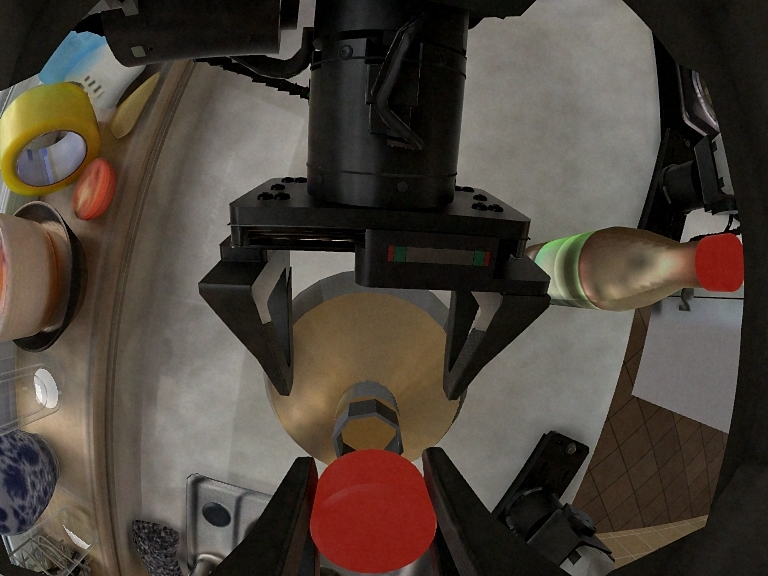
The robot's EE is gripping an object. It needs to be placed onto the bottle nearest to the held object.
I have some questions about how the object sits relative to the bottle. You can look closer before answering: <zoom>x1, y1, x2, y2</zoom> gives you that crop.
<zoom>240, 346, 470, 576</zoom>
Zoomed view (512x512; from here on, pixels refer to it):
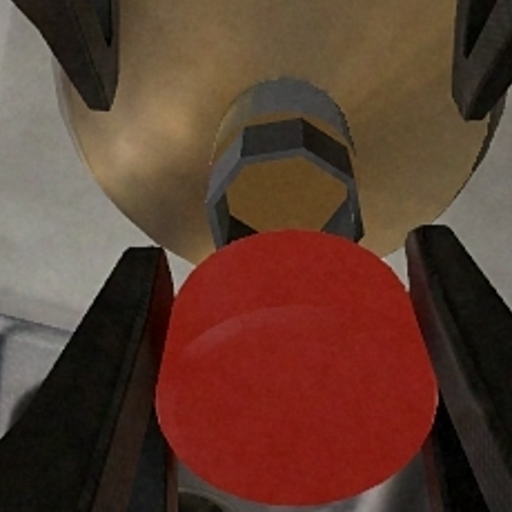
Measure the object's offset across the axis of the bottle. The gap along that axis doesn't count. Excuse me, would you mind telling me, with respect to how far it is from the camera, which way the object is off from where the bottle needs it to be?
Too far from the camera
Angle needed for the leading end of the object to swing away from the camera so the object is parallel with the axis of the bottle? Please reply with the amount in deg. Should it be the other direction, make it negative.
0
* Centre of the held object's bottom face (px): (292, 327)
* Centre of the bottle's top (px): (285, 220)
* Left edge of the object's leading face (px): (172, 328)
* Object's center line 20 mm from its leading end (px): (298, 419)
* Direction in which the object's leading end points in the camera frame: [-0.06, -0.01, 1.00]
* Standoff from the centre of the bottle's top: 29 mm
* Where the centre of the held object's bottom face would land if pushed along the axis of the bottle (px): (288, 234)
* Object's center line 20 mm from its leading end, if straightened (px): (296, 418)
